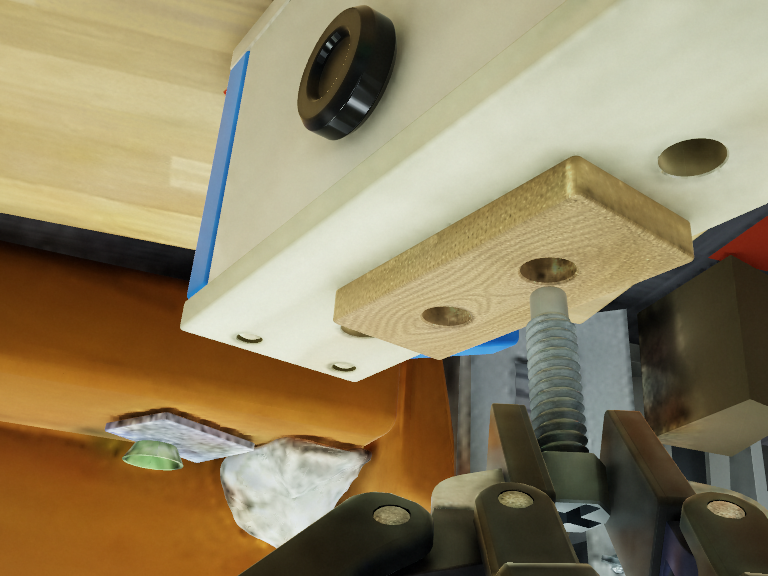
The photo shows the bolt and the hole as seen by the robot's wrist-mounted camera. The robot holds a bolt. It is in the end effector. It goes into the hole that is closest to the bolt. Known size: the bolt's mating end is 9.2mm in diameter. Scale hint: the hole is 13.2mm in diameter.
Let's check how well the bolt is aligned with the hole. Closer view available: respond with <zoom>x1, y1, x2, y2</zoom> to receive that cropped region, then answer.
<zoom>400, 200, 650, 450</zoom>
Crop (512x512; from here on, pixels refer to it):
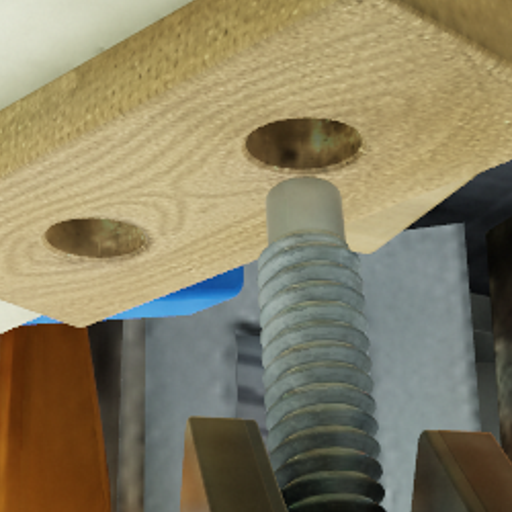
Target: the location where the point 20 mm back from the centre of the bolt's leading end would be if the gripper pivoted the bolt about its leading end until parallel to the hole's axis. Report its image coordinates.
x=307, y=363
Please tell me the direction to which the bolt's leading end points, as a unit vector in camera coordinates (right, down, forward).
[0.05, -0.82, 0.57]
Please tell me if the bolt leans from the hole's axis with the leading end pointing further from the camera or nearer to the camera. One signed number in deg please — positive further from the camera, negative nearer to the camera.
8
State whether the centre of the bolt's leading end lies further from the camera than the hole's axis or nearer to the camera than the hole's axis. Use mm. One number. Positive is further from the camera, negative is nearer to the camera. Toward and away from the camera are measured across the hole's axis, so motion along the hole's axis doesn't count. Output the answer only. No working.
-1.8
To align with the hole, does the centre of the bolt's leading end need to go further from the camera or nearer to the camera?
further
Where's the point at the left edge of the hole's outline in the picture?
x=245, y=148
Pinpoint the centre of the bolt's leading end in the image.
x=302, y=195
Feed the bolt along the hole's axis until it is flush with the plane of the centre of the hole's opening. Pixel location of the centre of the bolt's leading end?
x=301, y=139
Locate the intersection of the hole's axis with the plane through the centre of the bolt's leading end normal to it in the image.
x=305, y=202
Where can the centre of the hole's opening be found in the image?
x=303, y=147
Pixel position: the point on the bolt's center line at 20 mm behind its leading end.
x=315, y=351
